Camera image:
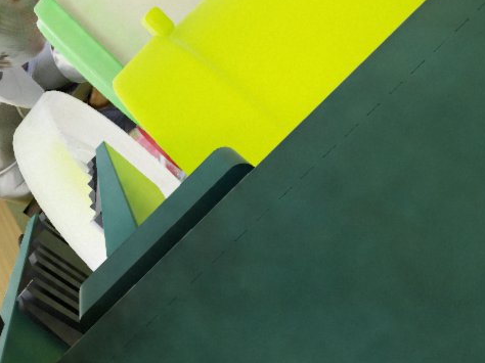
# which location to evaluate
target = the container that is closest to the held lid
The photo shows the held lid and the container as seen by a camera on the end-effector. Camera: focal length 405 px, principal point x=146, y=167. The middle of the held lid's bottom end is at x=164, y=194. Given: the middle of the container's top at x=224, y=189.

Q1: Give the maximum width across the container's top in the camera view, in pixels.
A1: 329

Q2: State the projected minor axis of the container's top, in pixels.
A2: 24

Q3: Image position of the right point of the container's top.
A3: x=340, y=302

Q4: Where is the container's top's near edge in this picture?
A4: x=220, y=209

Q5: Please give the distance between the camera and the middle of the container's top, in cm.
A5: 16.6 cm

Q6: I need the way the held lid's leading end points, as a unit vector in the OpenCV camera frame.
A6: [0.69, -0.71, -0.17]

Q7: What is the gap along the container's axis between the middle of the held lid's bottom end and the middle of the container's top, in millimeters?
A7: 19.1

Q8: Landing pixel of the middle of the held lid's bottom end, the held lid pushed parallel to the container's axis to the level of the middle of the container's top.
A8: x=196, y=161

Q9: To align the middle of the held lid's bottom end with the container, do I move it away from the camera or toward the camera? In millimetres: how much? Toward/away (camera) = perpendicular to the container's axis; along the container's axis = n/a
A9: Can't tell exactly from this view: probably between 7.0 mm toward and 13.0 mm away. A closer look or another angle would help.

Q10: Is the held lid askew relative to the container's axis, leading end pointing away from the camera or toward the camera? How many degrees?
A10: 0°
